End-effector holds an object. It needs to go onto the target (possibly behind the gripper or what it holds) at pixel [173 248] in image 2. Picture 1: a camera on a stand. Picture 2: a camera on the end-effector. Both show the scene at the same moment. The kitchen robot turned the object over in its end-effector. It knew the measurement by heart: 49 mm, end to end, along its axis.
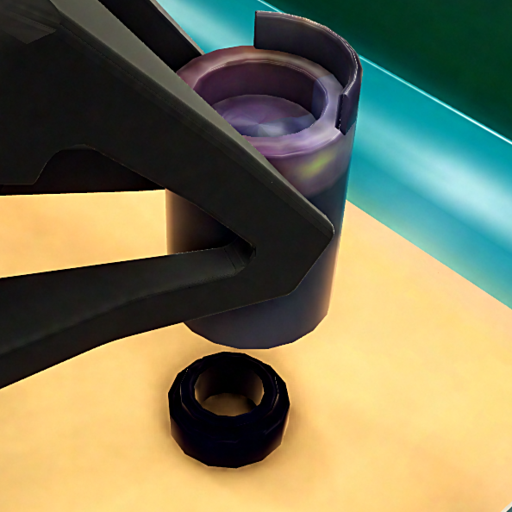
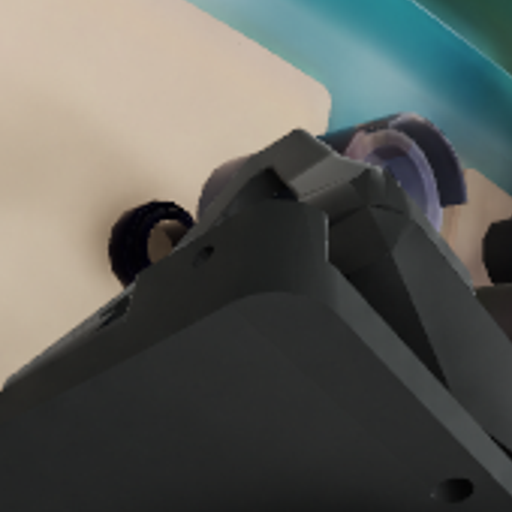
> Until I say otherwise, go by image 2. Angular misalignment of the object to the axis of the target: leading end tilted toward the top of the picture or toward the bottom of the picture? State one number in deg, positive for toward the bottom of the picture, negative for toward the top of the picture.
-1
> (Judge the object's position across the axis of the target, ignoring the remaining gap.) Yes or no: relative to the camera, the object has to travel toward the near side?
Yes
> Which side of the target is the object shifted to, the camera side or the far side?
The far side, 3 mm.
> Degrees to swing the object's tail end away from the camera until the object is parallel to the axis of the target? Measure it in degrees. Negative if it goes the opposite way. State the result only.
-1
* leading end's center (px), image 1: (250, 290)
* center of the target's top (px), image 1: (228, 387)
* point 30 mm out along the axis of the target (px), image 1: (231, 281)
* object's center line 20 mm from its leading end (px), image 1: (254, 208)
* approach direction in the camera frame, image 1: [-0.04, 0.72, 0.70]
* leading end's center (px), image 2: (248, 224)
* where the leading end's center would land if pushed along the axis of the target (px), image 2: (181, 237)
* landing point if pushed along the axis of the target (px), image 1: (246, 383)
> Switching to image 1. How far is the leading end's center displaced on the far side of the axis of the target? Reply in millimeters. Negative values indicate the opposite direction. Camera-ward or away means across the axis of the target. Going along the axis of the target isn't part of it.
1
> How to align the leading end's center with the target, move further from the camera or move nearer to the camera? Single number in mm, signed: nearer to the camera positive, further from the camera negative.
1
